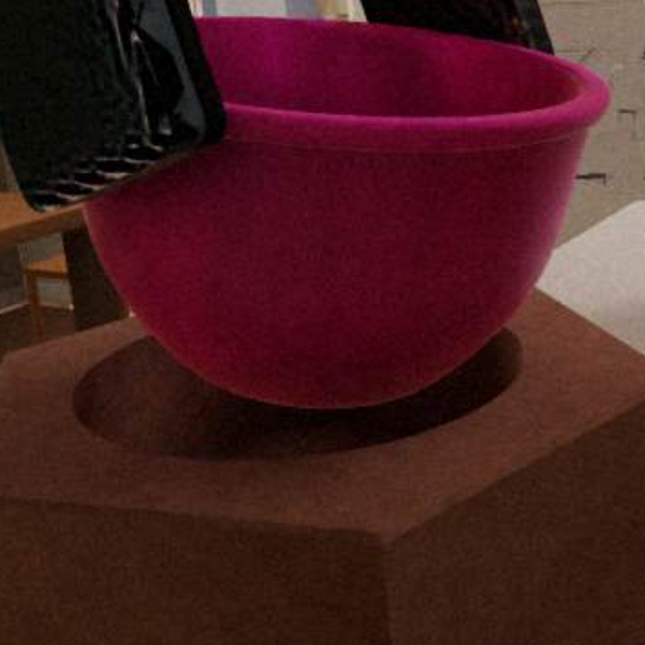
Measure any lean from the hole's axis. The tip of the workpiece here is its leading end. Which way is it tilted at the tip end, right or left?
left
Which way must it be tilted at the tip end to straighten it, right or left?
right
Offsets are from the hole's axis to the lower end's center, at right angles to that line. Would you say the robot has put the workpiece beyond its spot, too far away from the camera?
No
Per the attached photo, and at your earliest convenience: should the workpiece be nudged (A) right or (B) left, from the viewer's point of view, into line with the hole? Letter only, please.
B
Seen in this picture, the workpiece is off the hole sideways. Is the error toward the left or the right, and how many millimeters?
Toward the right, 2 mm
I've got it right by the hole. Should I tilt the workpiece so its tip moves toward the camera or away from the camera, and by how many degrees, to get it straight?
Tip toward the camera, 8°
